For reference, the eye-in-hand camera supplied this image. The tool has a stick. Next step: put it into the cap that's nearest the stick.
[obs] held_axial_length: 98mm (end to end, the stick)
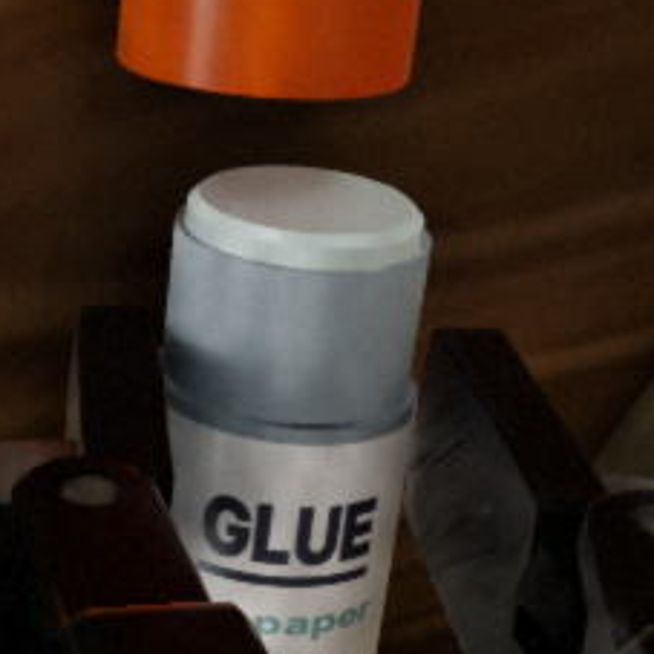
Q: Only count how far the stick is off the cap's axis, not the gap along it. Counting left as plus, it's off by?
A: -5.5 mm

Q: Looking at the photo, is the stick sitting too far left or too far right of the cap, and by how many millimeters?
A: Too far right, 5.5 mm

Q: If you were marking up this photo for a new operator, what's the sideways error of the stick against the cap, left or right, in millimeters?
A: Right, 5.5 mm

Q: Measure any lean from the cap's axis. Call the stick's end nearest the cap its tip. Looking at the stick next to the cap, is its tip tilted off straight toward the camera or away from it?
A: Its tip is tilted off toward the camera.
